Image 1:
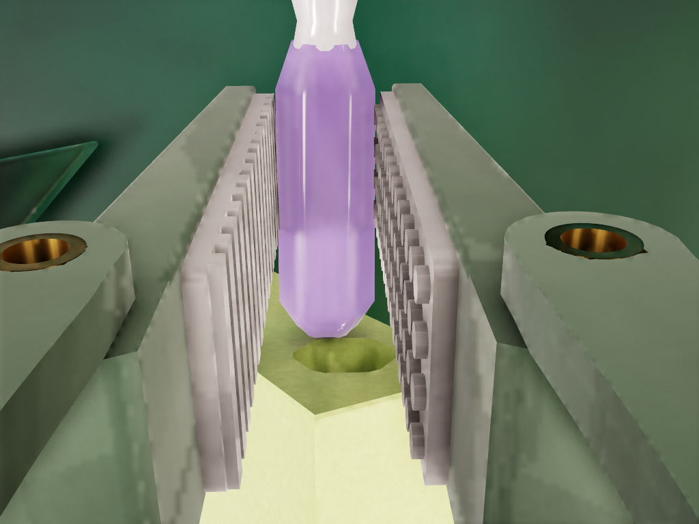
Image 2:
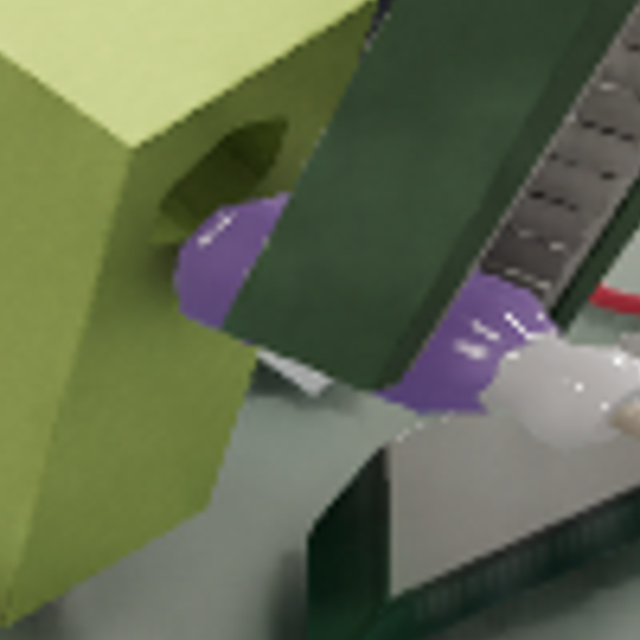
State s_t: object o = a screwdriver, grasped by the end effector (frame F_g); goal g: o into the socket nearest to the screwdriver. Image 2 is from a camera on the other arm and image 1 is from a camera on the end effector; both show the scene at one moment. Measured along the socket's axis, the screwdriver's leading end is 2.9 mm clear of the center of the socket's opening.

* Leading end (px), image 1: (327, 323)
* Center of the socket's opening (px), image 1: (345, 354)
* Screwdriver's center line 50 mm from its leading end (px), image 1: (324, 26)
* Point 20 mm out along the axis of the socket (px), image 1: (344, 236)
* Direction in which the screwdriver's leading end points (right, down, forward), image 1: [0.00, 0.92, 0.40]
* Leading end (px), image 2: (210, 244)
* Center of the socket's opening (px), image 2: (218, 182)
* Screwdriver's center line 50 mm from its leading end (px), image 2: (535, 378)
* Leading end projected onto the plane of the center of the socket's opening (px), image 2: (195, 233)
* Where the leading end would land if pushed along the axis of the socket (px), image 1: (327, 339)
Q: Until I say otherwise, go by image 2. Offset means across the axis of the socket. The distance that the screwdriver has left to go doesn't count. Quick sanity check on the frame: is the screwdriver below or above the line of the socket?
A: Below
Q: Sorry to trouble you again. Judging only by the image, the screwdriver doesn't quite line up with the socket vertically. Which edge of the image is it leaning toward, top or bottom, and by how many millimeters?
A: Bottom, 5.4 mm
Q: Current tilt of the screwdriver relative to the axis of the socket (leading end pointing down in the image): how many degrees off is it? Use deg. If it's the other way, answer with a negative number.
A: 9
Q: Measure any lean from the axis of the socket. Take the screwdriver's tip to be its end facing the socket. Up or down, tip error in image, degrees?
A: Down 9°
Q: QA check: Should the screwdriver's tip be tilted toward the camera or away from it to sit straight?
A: The tip should be tilted 5° toward the camera.
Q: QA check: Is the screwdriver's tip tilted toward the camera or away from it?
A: The tip is tilted 5° away from the camera.
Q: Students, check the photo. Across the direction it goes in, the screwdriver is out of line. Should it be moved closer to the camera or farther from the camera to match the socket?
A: Closer
